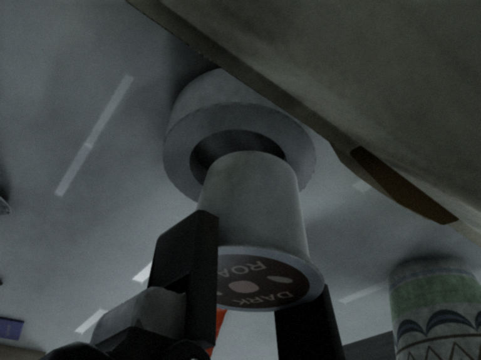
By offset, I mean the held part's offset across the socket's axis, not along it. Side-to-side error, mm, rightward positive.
6 mm
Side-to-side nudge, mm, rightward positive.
-6 mm
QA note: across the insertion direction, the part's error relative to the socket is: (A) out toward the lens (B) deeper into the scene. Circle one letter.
B
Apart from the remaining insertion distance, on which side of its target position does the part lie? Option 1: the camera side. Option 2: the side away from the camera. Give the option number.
2
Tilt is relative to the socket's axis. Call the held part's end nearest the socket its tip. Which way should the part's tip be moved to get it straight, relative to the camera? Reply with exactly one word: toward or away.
away
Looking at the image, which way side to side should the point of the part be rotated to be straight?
Left
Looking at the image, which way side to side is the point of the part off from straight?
Right
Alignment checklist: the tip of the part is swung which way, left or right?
right
